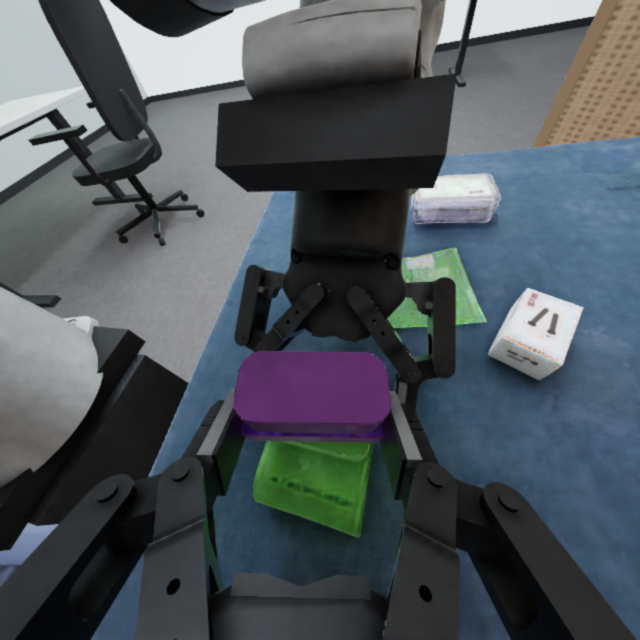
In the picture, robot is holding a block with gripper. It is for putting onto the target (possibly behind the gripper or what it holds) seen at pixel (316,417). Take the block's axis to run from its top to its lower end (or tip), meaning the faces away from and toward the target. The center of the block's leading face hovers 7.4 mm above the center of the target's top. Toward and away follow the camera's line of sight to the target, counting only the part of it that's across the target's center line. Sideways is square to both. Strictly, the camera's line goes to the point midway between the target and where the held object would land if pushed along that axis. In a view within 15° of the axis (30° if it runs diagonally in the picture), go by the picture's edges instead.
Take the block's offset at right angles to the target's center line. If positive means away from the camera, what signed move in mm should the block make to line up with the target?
-2.3 mm
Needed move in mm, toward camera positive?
2.3 mm
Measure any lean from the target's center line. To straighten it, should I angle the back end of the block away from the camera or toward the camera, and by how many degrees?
Away from the camera, 7 degrees
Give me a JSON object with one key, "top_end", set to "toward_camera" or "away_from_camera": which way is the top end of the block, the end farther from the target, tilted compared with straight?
{"top_end": "toward_camera"}
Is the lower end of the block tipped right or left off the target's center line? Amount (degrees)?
Left, 5 deg
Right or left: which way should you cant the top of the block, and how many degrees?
Left, 5 degrees
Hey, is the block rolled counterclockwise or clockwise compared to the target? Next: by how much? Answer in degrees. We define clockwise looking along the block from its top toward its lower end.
Counterclockwise, 14 deg
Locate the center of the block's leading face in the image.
(314, 409)
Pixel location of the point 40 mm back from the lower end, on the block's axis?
(312, 386)
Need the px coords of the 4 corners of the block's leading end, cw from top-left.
(258, 379), (371, 381), (376, 443), (249, 440)
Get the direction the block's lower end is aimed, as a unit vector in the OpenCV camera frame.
[0.00, 0.53, 0.85]
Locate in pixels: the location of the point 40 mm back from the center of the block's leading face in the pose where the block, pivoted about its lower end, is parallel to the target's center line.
(297, 381)
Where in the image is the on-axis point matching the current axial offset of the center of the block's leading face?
(314, 413)
